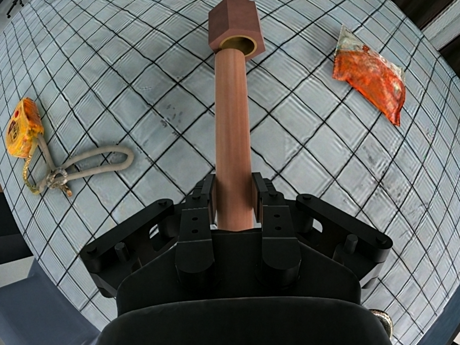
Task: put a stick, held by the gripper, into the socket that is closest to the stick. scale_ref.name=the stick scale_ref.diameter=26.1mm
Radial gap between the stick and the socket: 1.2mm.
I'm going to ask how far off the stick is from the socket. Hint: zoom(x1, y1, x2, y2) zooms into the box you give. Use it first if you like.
zoom(160, 0, 330, 170)
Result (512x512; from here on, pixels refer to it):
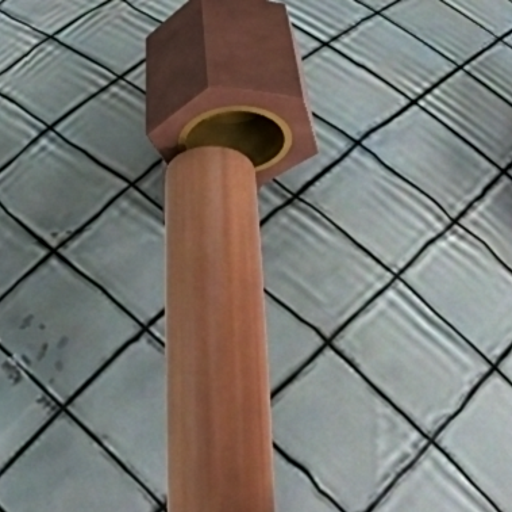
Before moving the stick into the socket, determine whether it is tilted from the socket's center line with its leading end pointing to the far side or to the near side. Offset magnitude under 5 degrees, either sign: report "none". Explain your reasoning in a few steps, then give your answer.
Leading end at (210, 171)
50 mm back along its center line: (215, 320)
If it were straight, that would be at (219, 322)
The difference has a component of 2.4 px to the near side
At about 1.49 px/mm, that's 2.4 / 1.49 = 1.6 mm
Its back end leans asin(1.6 / 50) = 2° that way, so its leading end points to the far side
Answer: none
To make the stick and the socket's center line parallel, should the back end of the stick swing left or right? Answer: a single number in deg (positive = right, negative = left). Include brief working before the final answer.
Leading end at (210, 171)
50 mm back along its center line: (215, 320)
If it were straight, that would be at (219, 322)
The difference has a component of 4.2 px left
At about 3.81 px/mm, that's 4.2 / 3.81 = 1.1 mm
Its back end leans asin(1.1 / 50) = 1° that way, so its leading end points right
Answer: 1
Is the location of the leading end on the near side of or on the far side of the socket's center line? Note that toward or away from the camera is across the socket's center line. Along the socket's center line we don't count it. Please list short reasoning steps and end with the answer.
Leading end at (210, 171), socket at (235, 142)
Gap along the axis ≈ 5.0 mm
Pushed straight in, it lands at (209, 158)
Its miss has a component of 14.3 px to the far side
Scale that way ≈ 2.03 px/mm
Offset = 14.3 / 2.03 = 7.0 mm
Answer: Far side
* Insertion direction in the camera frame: [-0.05, -0.99, 0.09]
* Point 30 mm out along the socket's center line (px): (242, 226)
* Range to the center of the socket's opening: 19.2 cm
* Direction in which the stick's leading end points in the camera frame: [-0.03, -0.99, 0.12]
